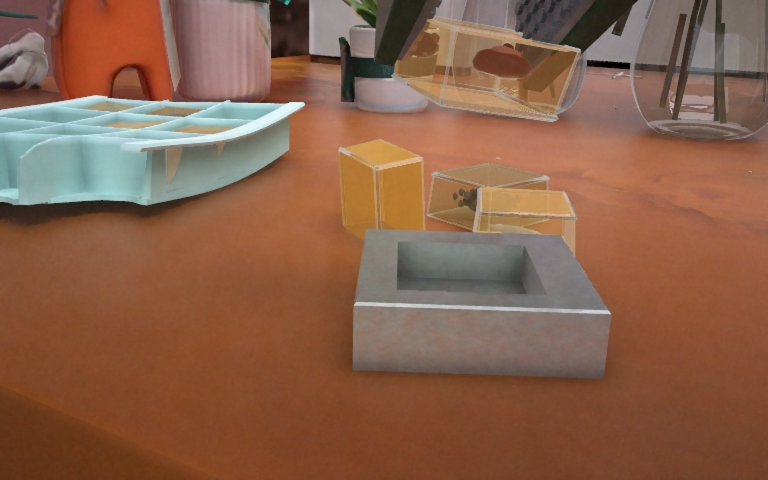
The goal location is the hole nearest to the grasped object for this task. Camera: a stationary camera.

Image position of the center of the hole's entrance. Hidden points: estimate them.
(466, 265)

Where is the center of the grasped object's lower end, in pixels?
(470, 100)

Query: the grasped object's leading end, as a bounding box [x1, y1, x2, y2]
[389, 79, 559, 124]

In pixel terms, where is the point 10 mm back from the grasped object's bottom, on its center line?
(480, 55)

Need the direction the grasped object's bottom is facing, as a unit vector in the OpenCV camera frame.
[-0.19, 0.93, 0.31]

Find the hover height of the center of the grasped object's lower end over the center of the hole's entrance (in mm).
37.5

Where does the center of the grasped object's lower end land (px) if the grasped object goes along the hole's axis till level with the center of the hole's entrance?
(460, 260)

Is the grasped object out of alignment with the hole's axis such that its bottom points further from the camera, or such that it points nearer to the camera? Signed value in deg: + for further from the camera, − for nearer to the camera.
0

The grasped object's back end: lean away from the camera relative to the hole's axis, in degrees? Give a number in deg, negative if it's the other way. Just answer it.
0

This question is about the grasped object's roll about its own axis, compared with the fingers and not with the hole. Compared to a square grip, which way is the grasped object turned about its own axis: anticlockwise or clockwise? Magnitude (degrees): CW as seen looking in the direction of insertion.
9 deg anticlockwise

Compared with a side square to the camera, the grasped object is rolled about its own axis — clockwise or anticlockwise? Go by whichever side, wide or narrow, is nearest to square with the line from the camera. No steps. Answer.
anticlockwise

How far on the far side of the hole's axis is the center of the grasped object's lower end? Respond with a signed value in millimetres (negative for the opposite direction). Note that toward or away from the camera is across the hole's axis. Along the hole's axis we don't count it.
3.5

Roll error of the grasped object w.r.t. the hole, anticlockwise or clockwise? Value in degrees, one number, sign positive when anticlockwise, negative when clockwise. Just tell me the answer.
20

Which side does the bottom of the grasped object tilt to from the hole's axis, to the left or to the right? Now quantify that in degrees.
9 deg left
